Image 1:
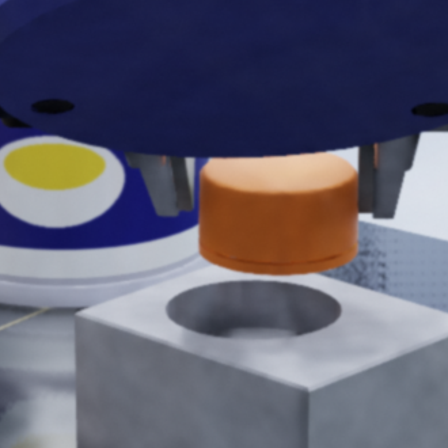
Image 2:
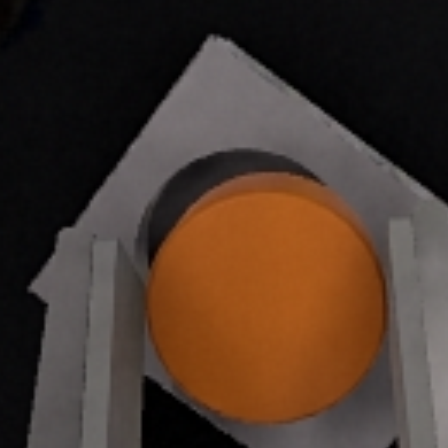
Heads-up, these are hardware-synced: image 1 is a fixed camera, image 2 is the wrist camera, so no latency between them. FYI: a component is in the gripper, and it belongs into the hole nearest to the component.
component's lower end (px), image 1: (278, 251)
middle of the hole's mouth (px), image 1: (253, 309)
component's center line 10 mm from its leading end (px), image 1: (278, 204)
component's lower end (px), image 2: (271, 279)
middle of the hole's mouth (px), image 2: (244, 259)
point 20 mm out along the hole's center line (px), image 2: (234, 288)
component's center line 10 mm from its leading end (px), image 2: (268, 296)
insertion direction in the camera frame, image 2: [0.04, -0.15, 0.99]
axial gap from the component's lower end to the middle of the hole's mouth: 1.28 cm
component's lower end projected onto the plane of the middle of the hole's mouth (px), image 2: (274, 261)
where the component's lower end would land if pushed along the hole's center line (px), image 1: (277, 310)
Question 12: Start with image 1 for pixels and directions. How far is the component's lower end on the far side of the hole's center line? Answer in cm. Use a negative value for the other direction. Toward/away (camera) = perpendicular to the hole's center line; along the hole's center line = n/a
-0.09
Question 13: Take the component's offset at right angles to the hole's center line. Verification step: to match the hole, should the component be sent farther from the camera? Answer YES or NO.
YES
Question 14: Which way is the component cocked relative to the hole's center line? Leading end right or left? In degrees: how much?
0°
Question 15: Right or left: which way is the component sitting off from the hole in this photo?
right
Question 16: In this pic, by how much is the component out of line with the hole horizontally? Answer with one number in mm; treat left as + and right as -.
-4.9 mm
